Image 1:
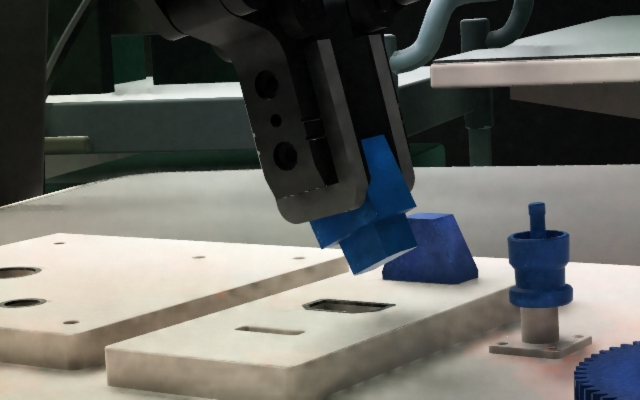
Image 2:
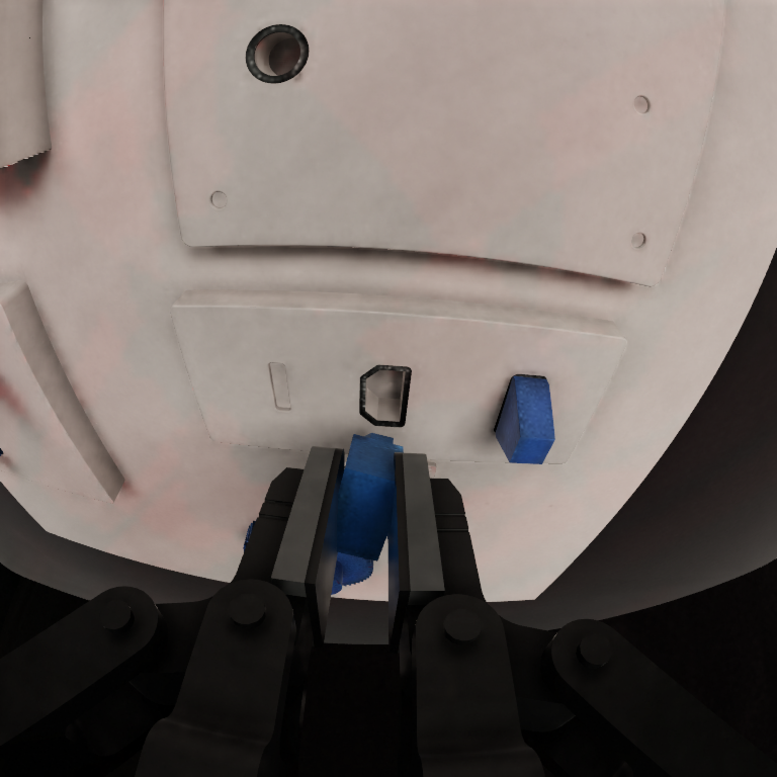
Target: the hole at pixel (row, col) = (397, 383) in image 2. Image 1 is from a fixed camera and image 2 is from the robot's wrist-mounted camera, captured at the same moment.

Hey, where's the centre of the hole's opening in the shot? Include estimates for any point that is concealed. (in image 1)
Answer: (344, 306)
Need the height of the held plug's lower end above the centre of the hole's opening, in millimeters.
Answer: 11
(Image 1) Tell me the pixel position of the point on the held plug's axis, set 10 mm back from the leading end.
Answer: (365, 222)
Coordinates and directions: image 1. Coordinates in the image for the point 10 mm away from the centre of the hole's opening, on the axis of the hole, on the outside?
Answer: (342, 263)
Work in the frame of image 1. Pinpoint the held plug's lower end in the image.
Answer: (383, 262)
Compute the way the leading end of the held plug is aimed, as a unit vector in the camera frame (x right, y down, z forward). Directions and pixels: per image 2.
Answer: [0.00, -0.28, 0.96]
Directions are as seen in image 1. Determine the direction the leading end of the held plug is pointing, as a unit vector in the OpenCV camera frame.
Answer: [0.39, 0.91, -0.13]
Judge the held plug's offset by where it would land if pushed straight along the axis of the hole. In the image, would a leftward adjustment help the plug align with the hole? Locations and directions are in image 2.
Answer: No
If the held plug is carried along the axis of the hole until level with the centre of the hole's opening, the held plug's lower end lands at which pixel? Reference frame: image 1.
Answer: (385, 312)
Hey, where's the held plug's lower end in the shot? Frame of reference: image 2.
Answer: (369, 461)
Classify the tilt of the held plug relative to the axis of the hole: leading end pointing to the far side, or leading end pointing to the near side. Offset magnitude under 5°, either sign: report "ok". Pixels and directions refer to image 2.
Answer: Far side
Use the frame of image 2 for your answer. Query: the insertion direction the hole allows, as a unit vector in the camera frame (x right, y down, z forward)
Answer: [0.04, -0.65, 0.76]
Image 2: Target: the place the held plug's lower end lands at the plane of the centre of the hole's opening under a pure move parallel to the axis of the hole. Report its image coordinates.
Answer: (372, 430)
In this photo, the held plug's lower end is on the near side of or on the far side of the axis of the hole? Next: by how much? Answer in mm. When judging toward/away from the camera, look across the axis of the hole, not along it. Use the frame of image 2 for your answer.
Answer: 13 mm to the far side
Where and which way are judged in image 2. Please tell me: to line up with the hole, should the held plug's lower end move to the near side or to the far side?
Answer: Near side
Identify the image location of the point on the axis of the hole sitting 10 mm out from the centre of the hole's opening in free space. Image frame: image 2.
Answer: (382, 425)
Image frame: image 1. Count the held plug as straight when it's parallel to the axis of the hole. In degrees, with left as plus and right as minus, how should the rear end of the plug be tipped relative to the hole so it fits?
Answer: -20°
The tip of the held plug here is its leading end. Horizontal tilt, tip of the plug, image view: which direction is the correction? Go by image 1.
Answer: Left
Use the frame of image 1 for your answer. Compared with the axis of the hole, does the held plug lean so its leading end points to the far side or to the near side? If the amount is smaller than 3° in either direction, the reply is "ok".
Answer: Near side
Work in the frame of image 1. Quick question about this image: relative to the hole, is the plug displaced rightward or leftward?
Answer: It's displaced rightward.
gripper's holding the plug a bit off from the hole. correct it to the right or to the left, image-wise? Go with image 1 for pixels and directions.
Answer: to the left
